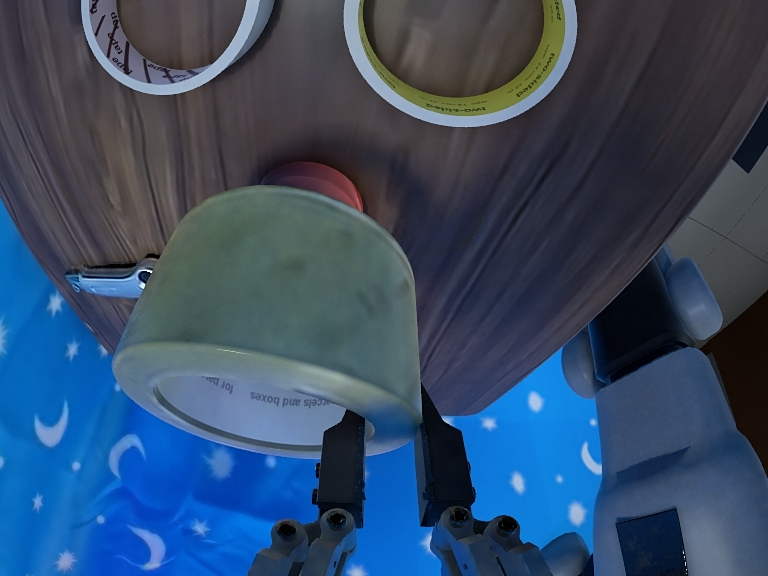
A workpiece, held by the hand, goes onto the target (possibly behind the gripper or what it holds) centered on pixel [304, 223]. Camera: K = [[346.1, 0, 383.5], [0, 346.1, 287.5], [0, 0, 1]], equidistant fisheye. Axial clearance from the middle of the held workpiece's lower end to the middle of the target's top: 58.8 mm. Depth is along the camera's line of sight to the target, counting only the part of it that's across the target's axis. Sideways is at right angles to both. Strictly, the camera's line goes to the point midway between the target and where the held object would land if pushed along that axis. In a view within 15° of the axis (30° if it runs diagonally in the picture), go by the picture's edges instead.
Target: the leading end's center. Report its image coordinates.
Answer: (287, 289)
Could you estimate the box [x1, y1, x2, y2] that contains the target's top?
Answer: [250, 176, 360, 261]
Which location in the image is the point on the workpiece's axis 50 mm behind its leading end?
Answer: (267, 390)
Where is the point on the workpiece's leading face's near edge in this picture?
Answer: (314, 188)
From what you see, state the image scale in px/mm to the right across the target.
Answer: 1.7
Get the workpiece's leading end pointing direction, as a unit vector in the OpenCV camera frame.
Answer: [0.01, -0.77, 0.64]
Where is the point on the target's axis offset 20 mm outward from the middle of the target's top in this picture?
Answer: (297, 246)
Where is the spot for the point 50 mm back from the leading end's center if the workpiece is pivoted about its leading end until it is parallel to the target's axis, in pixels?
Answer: (266, 391)
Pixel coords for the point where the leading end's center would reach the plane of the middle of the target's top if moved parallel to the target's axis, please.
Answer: (309, 208)
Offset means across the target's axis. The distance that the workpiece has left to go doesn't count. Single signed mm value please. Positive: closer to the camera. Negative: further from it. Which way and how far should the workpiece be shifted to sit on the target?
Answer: -12.4
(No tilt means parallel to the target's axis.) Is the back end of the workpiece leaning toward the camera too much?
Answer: Yes
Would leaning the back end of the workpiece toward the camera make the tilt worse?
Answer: Yes
